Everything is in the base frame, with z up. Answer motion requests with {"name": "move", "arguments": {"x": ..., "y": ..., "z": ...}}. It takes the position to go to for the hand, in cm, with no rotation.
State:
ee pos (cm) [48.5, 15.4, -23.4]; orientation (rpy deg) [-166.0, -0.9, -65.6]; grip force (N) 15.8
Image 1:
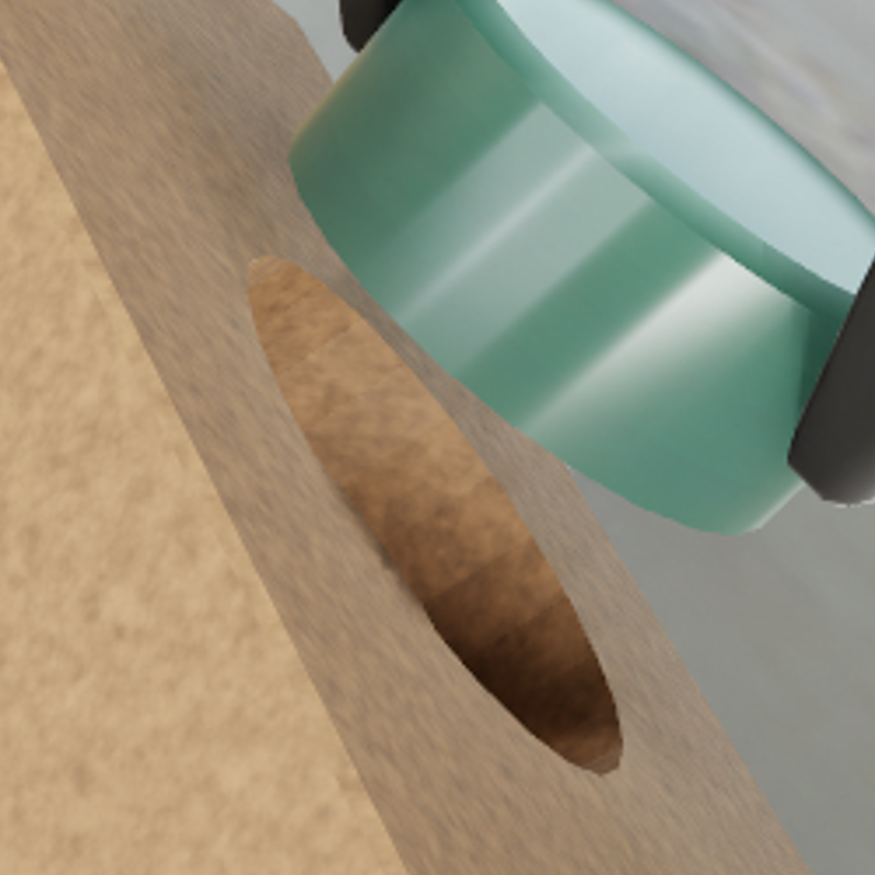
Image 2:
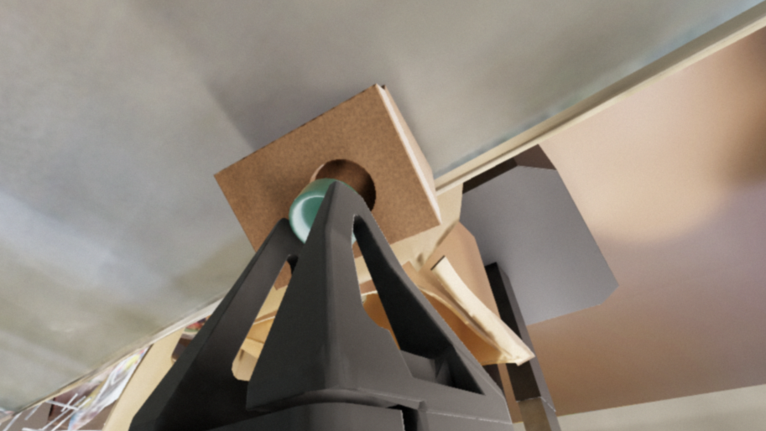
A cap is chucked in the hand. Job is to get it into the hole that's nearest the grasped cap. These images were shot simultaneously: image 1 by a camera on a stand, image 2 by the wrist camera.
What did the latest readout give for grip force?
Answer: 15.8 N

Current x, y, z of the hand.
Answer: [48.5, 15.4, -23.4]
